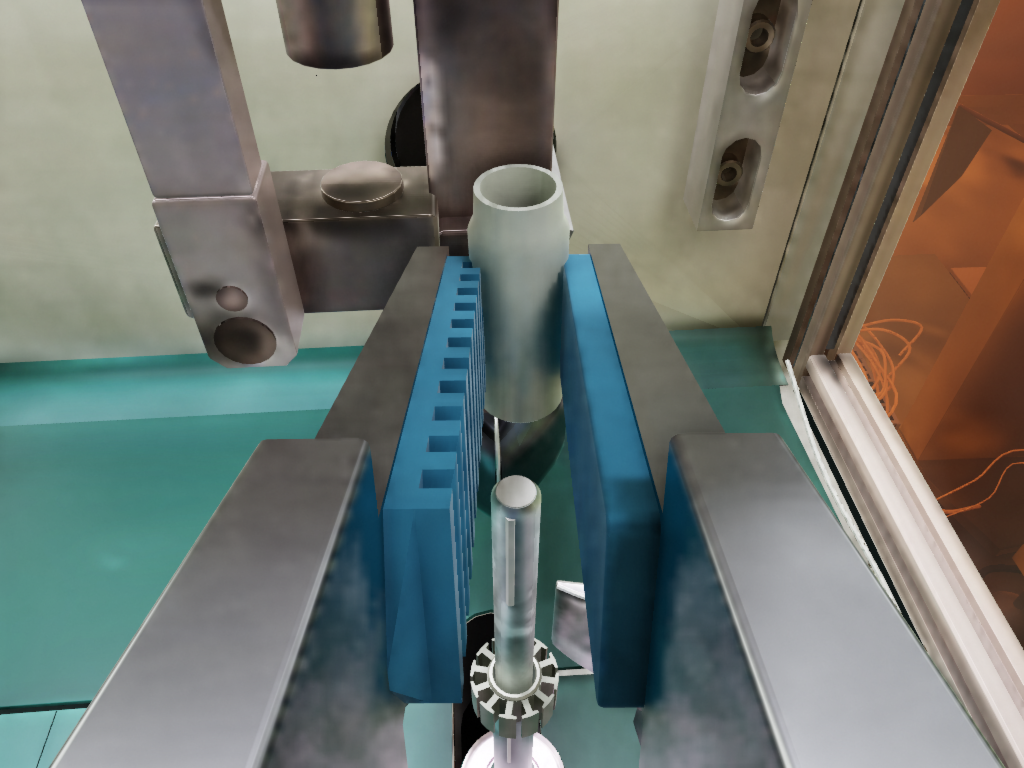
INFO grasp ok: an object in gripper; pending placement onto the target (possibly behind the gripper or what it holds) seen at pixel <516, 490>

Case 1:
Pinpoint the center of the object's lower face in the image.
(520, 394)
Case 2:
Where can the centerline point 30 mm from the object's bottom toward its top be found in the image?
(517, 190)
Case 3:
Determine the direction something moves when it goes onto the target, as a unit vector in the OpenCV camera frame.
[0.00, 0.71, 0.70]
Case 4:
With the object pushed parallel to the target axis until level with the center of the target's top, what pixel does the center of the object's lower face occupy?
(519, 478)
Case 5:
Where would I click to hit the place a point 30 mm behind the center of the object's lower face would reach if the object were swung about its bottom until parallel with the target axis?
(523, 190)
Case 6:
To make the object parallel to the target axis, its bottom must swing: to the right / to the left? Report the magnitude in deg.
left, 1°
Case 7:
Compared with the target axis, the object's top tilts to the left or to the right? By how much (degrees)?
left, 1°
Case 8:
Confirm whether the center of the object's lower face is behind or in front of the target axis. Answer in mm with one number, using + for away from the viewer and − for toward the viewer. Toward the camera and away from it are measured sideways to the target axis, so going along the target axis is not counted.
2.2
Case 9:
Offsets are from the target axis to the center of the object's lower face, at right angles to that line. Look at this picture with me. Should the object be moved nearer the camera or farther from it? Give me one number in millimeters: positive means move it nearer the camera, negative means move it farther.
+2.2 mm
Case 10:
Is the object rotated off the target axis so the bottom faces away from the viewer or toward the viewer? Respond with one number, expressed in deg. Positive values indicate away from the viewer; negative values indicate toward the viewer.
0
